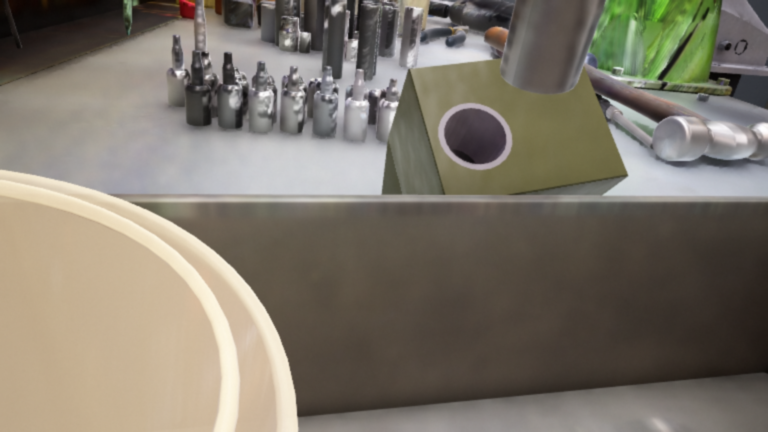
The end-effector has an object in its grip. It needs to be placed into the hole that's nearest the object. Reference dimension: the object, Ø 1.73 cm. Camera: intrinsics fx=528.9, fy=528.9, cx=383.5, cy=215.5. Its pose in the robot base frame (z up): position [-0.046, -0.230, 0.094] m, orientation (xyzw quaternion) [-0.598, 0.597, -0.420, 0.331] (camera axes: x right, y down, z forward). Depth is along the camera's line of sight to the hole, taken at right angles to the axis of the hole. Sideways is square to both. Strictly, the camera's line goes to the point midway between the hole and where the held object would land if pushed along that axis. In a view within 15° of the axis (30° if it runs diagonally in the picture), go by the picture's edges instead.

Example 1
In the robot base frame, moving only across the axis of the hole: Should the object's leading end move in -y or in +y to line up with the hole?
+y
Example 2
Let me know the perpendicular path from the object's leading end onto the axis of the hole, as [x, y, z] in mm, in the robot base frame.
[5.6, 1.4, 5.4]
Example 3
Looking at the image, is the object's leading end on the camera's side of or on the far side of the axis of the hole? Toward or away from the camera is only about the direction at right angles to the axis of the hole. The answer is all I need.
Camera's side
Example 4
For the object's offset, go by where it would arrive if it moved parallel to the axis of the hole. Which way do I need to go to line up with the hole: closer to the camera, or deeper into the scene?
Deeper into the scene.
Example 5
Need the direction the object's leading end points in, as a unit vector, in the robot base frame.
[0.28, -0.06, -0.96]
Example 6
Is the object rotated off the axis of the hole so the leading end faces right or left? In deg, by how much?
17° right
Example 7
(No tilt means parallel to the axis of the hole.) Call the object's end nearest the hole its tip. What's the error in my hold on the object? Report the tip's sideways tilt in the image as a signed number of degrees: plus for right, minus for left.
17°
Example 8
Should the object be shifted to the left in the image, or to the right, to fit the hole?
It should be shifted to the left.
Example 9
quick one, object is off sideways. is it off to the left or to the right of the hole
to the right
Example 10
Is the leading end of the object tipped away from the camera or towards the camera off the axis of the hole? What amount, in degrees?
22° towards
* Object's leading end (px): (537, 77)
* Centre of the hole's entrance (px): (475, 135)
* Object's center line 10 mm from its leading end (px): (549, 33)
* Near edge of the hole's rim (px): (460, 159)
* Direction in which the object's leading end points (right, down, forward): [-0.07, 0.74, 0.67]
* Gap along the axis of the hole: 41.4 mm
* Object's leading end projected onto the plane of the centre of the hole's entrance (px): (480, 159)
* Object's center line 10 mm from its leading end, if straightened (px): (557, 48)
